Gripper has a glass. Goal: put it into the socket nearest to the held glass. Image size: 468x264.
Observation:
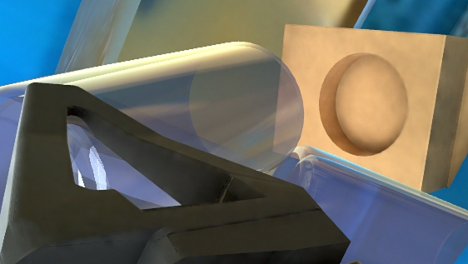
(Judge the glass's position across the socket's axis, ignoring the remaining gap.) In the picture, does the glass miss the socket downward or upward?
It misses upward in the picture.
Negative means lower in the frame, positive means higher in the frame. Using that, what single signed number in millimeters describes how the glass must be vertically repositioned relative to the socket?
-2 mm
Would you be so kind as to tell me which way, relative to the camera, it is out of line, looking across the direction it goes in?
Toward the camera
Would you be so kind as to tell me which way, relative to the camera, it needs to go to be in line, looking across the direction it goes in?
Away from the camera
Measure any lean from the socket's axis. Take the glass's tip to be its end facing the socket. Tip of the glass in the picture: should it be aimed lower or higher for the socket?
lower
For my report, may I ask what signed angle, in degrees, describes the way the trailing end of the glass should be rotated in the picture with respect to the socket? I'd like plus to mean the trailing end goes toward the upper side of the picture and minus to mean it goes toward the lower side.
+9.1°
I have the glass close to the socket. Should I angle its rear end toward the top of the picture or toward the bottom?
Top
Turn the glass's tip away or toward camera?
toward
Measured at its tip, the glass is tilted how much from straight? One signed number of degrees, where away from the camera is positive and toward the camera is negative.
+16.4°
